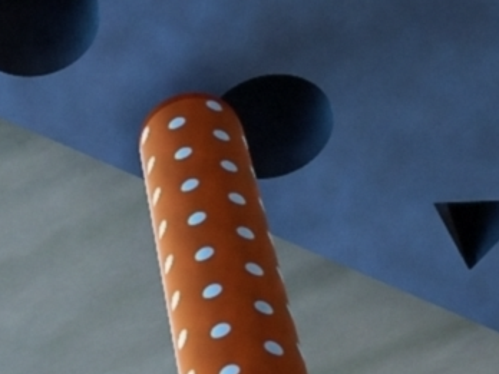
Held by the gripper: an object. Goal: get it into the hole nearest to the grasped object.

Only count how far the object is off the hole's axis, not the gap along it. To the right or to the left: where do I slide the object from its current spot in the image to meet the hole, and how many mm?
To the right, 11 mm
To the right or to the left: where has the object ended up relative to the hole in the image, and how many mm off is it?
To the left, 11 mm
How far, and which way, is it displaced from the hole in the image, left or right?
11 mm left
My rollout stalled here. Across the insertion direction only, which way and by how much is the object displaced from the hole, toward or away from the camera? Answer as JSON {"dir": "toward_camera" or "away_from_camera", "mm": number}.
{"dir": "toward_camera", "mm": 7}
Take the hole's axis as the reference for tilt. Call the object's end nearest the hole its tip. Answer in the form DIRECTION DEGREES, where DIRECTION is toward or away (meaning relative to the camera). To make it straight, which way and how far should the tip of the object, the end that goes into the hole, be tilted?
toward 6
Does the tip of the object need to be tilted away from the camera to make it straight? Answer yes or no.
no
